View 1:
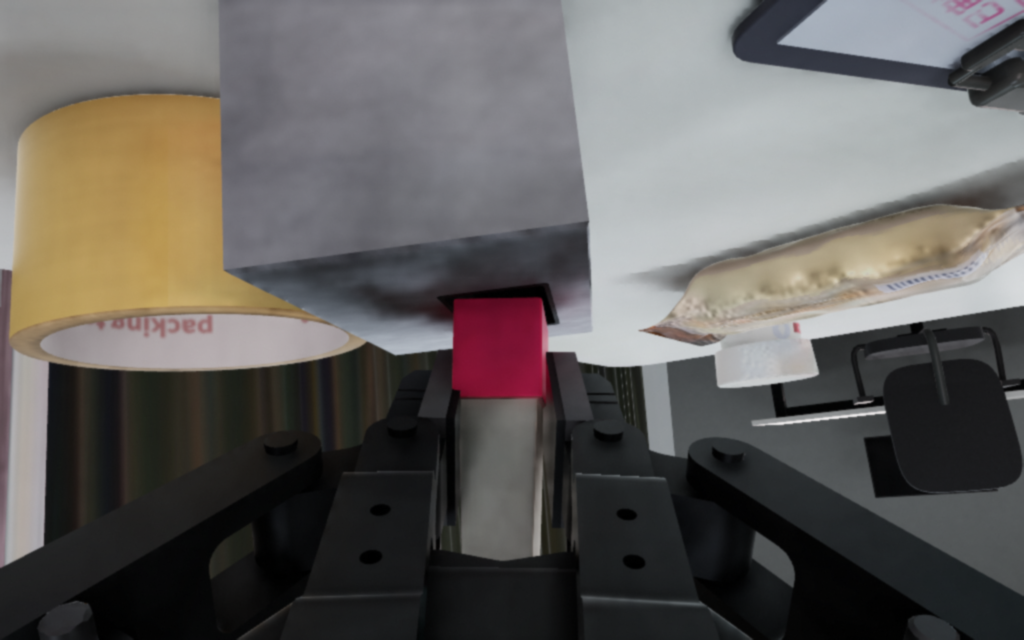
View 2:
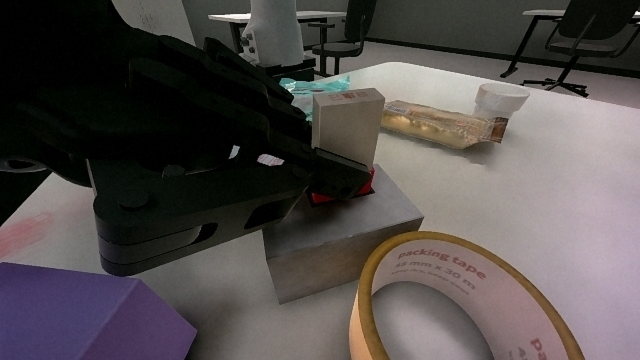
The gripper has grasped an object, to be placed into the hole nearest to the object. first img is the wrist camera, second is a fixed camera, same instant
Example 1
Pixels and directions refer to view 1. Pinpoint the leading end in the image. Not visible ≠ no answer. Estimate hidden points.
[506, 317]
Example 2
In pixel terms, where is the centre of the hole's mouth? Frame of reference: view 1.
[506, 312]
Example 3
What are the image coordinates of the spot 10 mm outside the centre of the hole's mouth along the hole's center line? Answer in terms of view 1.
[510, 356]
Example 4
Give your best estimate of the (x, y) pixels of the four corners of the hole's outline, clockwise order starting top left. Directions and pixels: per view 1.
[443, 298], [543, 285], [555, 323], [477, 332]
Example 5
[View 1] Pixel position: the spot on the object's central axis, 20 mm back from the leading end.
[505, 408]
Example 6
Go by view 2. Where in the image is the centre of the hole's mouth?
[338, 189]
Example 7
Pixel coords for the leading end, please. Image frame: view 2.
[338, 188]
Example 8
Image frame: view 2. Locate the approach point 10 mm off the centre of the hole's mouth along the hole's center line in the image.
[339, 177]
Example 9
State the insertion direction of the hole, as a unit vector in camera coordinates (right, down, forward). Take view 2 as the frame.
[0.00, 0.77, 0.64]
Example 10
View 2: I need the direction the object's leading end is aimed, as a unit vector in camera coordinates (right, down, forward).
[-0.02, 0.70, 0.71]
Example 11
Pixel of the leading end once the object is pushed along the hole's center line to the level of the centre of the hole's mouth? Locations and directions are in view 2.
[338, 189]
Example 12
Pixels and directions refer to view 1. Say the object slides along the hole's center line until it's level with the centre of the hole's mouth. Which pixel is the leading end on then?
[505, 312]
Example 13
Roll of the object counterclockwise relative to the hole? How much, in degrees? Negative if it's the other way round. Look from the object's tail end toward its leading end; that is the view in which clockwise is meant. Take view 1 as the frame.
-2
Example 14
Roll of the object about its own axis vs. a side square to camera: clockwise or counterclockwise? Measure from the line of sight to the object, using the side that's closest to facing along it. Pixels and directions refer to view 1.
Counterclockwise
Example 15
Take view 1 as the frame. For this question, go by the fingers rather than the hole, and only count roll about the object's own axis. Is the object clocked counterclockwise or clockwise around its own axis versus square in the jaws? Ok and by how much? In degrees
5° counterclockwise
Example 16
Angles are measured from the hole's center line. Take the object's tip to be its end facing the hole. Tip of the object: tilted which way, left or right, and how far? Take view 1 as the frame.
6° to the right
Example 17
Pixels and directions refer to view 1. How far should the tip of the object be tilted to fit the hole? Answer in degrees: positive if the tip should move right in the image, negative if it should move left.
-6°
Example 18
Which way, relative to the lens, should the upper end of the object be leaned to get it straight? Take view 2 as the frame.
Away from the lens
